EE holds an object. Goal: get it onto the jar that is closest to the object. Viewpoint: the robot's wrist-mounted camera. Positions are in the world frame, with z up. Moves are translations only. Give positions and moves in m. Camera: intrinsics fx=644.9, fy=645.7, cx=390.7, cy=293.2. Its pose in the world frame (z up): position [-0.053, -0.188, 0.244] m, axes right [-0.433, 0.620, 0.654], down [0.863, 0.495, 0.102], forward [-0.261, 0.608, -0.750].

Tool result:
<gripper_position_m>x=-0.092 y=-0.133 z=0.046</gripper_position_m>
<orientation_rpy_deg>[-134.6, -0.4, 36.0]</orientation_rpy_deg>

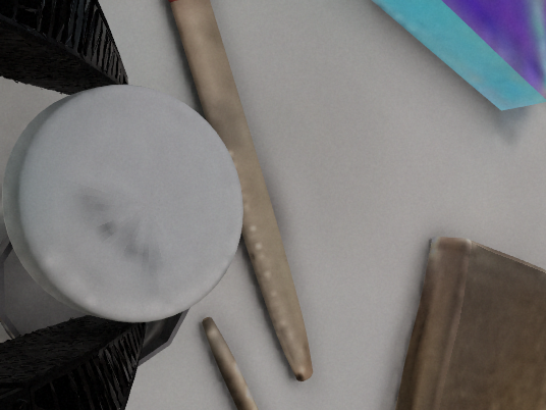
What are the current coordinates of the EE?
x=-0.092 y=-0.133 z=0.046
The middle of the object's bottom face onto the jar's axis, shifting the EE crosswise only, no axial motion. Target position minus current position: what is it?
x=0.019 y=0.010 z=0.000
